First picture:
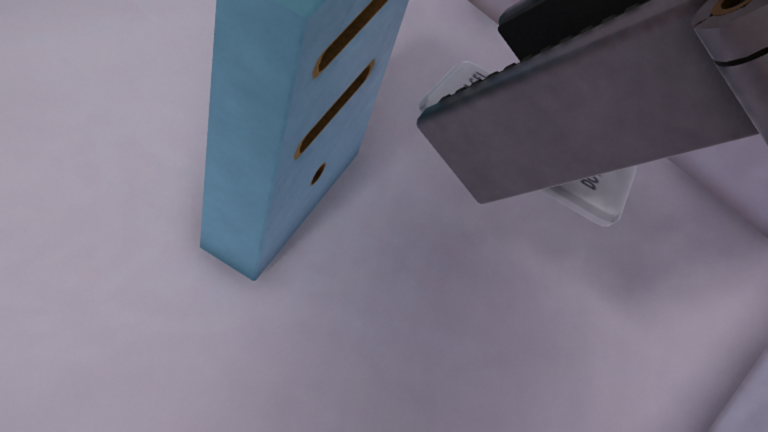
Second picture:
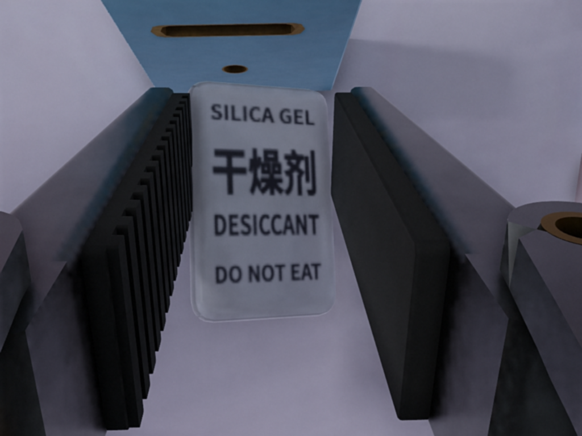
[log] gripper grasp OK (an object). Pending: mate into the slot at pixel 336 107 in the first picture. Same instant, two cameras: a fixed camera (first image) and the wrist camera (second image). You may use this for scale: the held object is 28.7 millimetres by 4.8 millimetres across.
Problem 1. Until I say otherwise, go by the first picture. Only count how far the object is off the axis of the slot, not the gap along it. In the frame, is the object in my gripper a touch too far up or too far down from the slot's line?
up
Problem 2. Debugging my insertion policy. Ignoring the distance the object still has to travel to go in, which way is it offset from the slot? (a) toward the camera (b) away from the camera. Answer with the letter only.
a
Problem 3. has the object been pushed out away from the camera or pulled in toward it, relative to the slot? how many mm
pulled in toward the camera, 7.6 mm
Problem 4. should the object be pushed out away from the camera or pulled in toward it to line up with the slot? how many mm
pushed out away from the camera, 7.6 mm
